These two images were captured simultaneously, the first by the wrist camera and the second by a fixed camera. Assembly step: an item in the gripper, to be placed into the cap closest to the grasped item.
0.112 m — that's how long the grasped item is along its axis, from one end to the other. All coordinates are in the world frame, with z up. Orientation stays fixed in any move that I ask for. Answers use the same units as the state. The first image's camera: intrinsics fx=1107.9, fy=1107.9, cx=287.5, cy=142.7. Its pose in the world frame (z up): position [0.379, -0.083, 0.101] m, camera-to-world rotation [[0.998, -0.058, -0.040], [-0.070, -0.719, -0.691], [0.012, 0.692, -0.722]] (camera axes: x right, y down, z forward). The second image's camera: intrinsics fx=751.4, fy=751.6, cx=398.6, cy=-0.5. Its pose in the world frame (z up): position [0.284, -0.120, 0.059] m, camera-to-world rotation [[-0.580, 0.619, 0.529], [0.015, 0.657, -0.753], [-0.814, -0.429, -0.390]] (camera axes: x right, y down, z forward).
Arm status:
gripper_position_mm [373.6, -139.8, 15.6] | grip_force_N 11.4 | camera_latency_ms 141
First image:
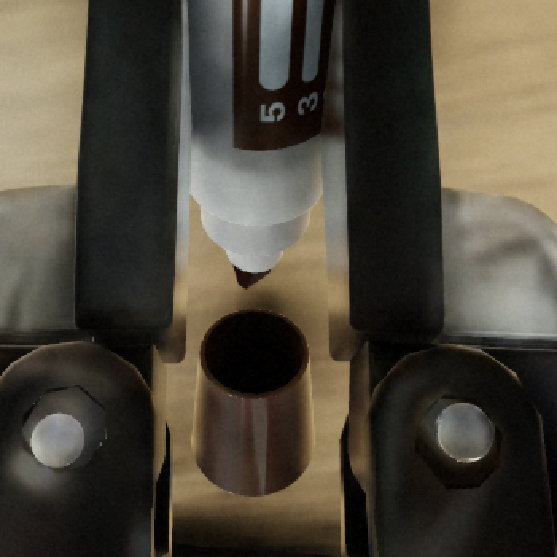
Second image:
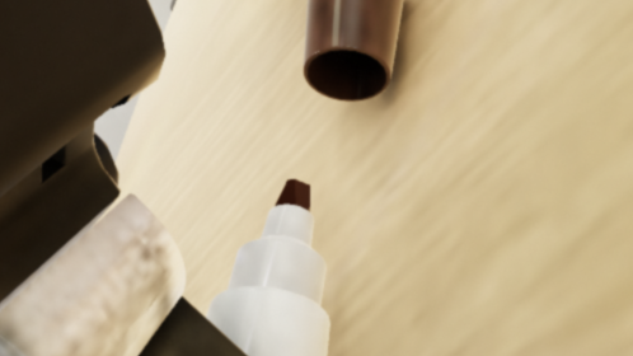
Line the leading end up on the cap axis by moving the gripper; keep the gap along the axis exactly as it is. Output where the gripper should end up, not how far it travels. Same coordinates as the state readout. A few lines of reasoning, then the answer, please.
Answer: Now at [373.6, -139.8, 15.6]
Move by [-0.2, 0.0, -5.7]
x: 373.6 - 0.2 = 373.4
y: -139.8 + 0.0 = -139.8
z: 15.6 - 5.7 = 9.9
Answer: [373.4, -139.8, 9.9]

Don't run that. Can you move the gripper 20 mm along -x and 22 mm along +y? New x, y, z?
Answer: [353.6, -117.8, 15.6]

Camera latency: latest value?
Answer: 141 ms
